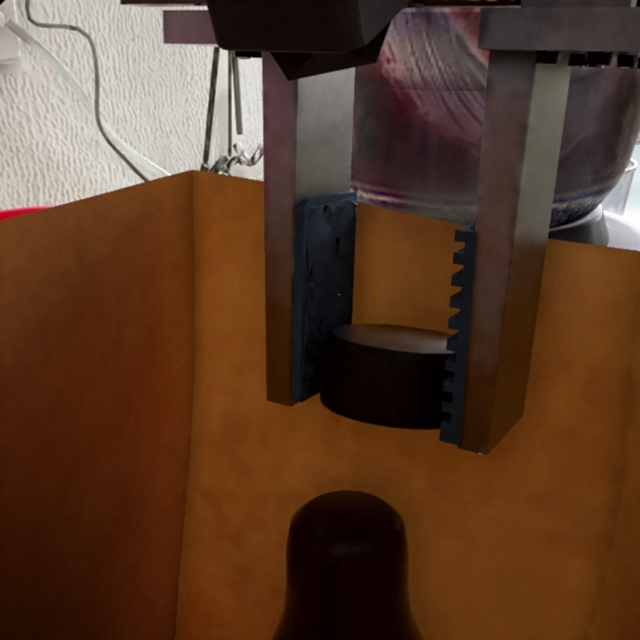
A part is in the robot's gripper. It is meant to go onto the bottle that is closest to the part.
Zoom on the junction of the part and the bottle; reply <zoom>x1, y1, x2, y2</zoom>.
<zoom>180, 240, 540, 600</zoom>
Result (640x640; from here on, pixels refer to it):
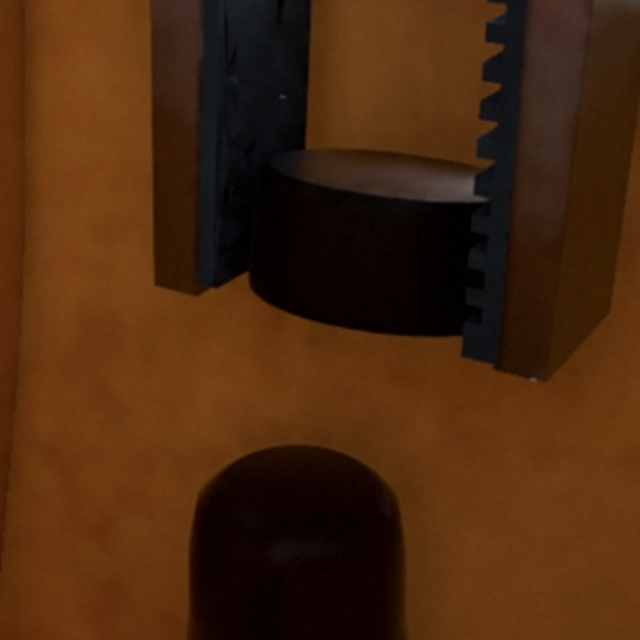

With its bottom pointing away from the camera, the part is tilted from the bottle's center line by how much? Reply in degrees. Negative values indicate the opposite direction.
-12

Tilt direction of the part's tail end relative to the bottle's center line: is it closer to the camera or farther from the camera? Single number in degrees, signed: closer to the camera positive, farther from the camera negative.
-12

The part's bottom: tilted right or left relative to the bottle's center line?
left

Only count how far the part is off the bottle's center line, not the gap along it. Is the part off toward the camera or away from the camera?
away from the camera

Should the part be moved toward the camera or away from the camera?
toward the camera

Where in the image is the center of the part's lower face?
[381, 297]

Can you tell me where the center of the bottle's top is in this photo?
[296, 485]

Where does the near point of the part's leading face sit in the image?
[388, 337]

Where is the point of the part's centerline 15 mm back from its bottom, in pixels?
[395, 172]

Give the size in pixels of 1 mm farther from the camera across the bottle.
4.7

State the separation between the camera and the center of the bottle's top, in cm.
19.2 cm

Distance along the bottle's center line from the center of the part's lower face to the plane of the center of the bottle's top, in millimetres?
25 mm

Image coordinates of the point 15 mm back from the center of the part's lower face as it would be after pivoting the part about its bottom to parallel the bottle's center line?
[383, 179]

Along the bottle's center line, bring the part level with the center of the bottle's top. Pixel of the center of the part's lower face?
[378, 481]
